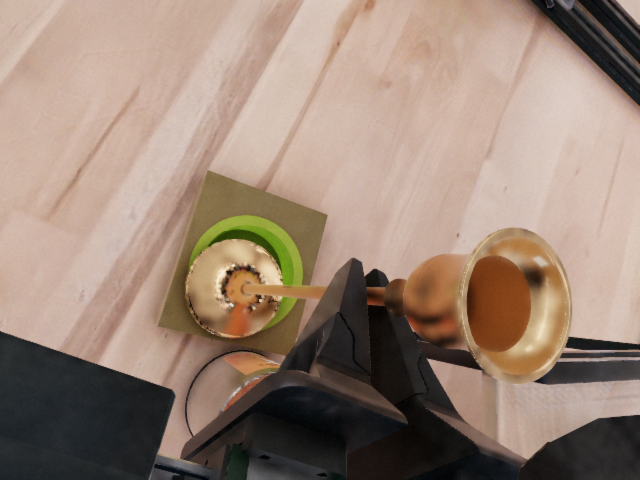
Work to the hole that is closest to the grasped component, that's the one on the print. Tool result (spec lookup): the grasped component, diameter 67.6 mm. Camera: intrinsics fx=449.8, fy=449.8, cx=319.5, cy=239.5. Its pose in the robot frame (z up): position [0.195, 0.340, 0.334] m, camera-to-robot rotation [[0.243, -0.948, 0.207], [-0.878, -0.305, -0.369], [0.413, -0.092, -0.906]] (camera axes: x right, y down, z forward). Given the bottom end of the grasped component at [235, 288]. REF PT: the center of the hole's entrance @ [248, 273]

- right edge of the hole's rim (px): [293, 273]
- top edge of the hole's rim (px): [249, 225]
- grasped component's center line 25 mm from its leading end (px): [244, 288]
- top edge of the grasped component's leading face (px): [236, 239]
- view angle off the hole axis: 15°
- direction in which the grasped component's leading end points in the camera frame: [-0.42, 0.08, 0.90]

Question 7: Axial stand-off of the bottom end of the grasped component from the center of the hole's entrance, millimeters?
Unclear from this far: probably 0 to 22 mm. A closer look would settle it.
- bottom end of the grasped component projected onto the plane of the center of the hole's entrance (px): [234, 288]
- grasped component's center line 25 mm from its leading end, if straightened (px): [244, 288]
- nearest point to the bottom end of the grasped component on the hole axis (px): [249, 273]

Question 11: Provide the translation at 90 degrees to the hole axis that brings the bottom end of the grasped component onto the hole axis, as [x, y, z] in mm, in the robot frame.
[12.4, -6.6, 0.0]

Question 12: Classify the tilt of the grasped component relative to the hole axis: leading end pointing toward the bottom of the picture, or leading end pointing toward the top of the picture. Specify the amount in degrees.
1° up

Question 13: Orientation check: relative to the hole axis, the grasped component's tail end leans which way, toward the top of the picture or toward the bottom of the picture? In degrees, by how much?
1° down

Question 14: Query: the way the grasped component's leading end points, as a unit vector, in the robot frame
[0.01, 0.01, -1.00]

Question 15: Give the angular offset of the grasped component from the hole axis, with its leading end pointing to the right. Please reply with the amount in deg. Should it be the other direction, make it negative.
0

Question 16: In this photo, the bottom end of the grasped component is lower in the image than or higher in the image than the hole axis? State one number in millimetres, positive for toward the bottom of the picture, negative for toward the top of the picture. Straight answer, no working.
10.2

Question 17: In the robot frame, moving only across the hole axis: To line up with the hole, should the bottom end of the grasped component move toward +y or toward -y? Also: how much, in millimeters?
6.6 mm -y
